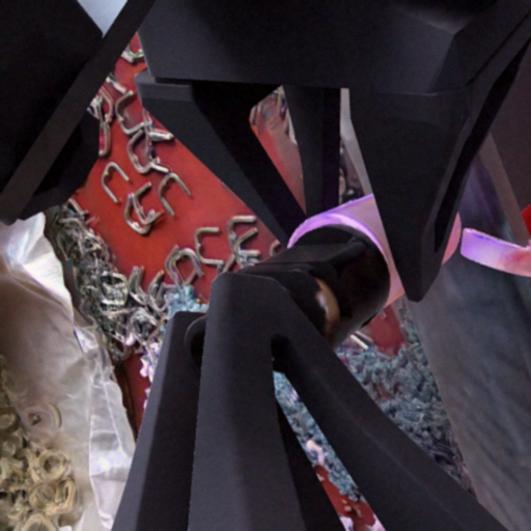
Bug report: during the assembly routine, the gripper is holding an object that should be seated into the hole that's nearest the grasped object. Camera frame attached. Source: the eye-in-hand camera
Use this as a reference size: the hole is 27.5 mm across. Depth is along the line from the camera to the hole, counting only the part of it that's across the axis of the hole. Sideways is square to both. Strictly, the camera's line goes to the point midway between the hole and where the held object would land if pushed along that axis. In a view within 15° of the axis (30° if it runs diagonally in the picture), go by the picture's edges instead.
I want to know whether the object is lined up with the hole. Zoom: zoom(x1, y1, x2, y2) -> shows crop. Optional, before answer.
zoom(230, 200, 430, 400)
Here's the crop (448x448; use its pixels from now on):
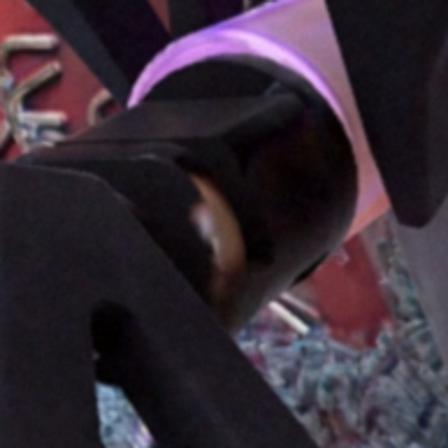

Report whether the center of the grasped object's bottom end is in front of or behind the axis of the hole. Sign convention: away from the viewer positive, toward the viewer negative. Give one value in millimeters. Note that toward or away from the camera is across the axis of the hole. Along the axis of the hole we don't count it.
-4.2

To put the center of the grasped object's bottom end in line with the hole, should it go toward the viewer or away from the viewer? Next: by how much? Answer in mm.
away, 4.2 mm

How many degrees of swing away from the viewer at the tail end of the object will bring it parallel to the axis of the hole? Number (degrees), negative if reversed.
1

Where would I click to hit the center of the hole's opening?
(230, 161)

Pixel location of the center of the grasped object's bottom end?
(248, 168)

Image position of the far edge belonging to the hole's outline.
(148, 207)

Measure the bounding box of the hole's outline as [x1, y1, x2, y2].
[131, 46, 338, 273]

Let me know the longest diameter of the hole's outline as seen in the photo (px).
236 px

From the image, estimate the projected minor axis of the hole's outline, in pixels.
196 px

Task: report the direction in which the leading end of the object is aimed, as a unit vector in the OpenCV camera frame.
[0.56, -0.27, 0.79]

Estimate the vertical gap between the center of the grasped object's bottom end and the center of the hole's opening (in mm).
3.7 mm

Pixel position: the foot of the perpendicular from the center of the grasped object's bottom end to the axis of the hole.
(214, 169)

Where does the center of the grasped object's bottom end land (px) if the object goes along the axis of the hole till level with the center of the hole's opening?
(264, 159)

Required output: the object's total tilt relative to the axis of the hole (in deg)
1°
